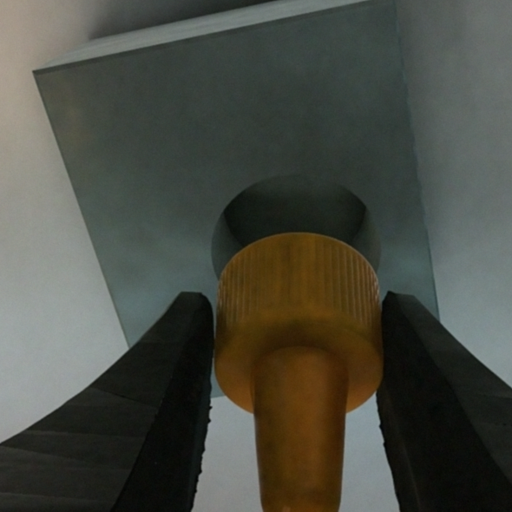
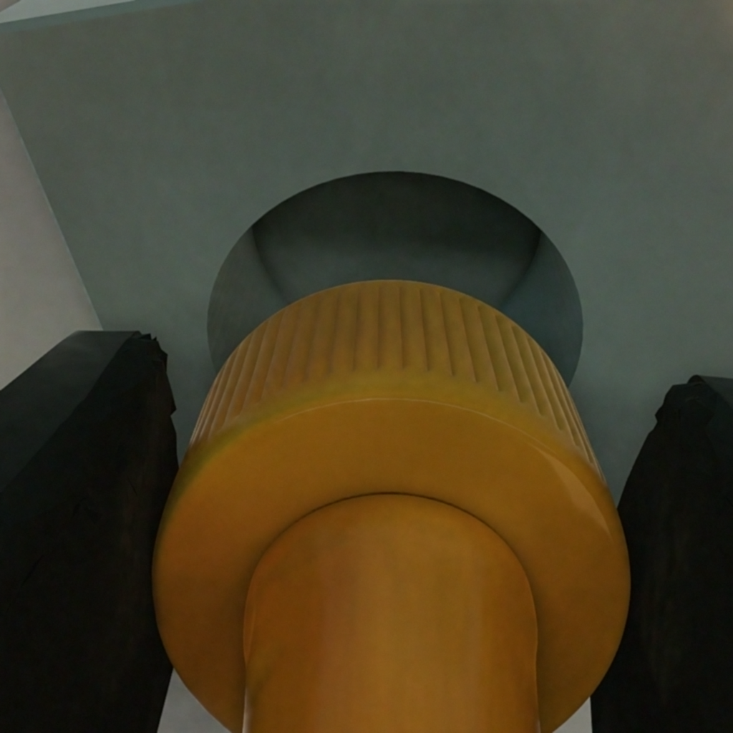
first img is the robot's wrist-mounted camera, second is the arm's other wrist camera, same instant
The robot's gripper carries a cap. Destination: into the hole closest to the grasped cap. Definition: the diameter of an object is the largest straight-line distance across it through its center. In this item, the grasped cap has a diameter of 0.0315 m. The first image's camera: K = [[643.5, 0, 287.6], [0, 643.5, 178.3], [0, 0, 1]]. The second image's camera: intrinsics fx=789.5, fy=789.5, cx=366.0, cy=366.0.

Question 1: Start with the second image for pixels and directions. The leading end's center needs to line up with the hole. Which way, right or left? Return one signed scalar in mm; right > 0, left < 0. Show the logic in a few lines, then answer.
Leading end at (387, 459), hole at (393, 348)
Gap along the axis ≈ 16.2 mm
Pushed straight in, it lands at (390, 348)
Its miss has a component of 2.3 px left
Scale that way ≈ 9.95 px/mm
Offset = 2.3 / 9.95 = 0.2 mm
Answer: 0.2

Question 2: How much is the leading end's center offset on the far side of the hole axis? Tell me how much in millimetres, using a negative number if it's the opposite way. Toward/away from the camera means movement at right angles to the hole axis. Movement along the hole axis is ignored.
0.0

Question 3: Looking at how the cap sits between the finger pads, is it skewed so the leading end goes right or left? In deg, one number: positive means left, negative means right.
0

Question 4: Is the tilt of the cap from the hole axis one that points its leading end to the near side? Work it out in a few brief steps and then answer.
If it were straight, the cap would be seen about 43° from end-on
It's seen about 28° from end-on
Its back end leans 43 - 28 = 15° to the near side, so its leading end points to the far side
Answer: no

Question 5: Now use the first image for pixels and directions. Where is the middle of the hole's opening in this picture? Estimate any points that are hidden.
(295, 253)

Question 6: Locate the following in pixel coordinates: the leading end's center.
(298, 291)

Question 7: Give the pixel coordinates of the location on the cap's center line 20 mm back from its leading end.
(299, 376)

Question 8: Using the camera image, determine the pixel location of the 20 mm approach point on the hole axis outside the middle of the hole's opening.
(297, 301)

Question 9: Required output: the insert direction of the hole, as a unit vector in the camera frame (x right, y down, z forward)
[0.00, -0.36, 0.93]

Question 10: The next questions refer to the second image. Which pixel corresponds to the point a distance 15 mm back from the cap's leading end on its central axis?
(388, 565)

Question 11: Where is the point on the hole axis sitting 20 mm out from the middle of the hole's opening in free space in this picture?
(389, 491)

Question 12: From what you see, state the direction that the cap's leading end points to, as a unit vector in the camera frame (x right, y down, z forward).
[0.02, -0.36, 0.93]

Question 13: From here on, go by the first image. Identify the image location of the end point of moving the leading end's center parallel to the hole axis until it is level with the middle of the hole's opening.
(297, 253)
